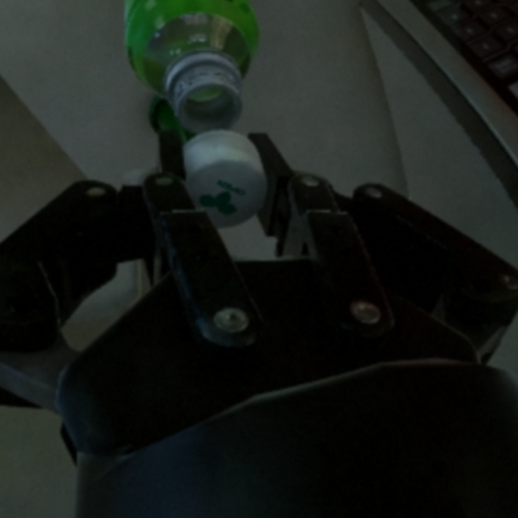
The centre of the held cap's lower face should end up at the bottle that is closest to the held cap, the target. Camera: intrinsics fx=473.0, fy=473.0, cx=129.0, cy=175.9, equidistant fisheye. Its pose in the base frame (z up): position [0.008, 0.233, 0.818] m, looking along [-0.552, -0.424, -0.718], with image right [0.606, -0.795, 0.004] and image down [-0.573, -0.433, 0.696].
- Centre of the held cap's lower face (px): [216, 164]
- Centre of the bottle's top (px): [209, 110]
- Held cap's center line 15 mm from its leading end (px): [222, 192]
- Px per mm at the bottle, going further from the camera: 2.1
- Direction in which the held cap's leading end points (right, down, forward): [0.01, -0.61, 0.79]
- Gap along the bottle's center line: 26.1 mm
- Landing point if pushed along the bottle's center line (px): [207, 119]
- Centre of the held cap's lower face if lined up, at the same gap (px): [219, 156]
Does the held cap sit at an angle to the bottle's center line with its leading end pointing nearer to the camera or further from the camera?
Further
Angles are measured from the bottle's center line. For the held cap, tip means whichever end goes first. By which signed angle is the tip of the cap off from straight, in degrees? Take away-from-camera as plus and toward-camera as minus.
+6.4°
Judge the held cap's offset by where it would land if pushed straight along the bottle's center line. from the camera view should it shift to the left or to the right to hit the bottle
to the right
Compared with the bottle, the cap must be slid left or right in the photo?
Right
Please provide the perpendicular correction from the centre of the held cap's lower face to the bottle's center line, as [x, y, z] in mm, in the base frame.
[3.5, 1.9, 0.0]
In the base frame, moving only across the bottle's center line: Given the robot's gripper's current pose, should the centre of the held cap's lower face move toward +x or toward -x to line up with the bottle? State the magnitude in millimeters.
+x, 3.5 mm
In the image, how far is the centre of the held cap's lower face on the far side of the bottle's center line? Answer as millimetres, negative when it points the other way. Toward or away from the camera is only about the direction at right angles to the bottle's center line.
3.7
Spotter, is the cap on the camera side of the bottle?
No
